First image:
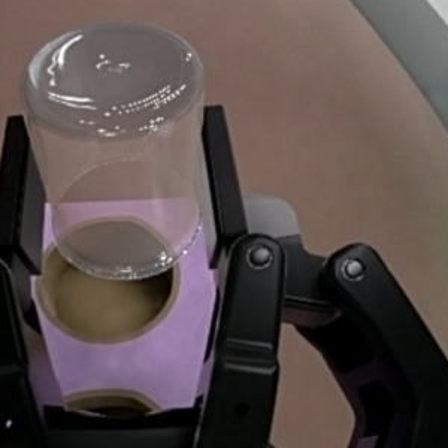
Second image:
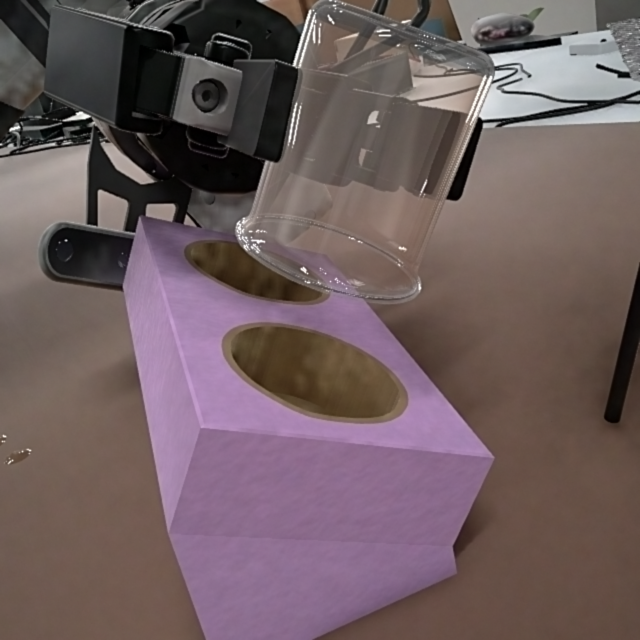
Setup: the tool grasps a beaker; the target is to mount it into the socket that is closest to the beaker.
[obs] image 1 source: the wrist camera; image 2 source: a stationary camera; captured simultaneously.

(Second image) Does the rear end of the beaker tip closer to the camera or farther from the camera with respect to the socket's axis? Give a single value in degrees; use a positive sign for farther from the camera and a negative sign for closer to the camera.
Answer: -2

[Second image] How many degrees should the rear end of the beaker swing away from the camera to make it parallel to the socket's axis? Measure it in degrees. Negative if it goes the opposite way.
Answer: 2

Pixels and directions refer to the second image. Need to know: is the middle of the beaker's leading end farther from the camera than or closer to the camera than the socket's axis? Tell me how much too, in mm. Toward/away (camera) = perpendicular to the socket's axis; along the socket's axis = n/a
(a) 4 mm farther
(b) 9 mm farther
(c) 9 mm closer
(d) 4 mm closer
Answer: c
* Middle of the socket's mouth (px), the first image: (107, 274)
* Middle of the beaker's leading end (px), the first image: (126, 211)
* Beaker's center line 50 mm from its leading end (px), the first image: (112, 88)
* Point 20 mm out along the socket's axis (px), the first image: (100, 249)
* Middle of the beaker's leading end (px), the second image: (327, 260)
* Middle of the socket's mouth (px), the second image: (315, 369)
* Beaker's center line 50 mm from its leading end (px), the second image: (395, 64)
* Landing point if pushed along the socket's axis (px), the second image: (288, 374)
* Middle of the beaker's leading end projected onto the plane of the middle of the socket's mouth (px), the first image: (133, 261)

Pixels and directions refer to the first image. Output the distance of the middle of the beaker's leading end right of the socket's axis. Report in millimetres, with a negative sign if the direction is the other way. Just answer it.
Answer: 11

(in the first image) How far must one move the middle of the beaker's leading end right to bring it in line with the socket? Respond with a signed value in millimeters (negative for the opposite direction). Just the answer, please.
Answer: -11
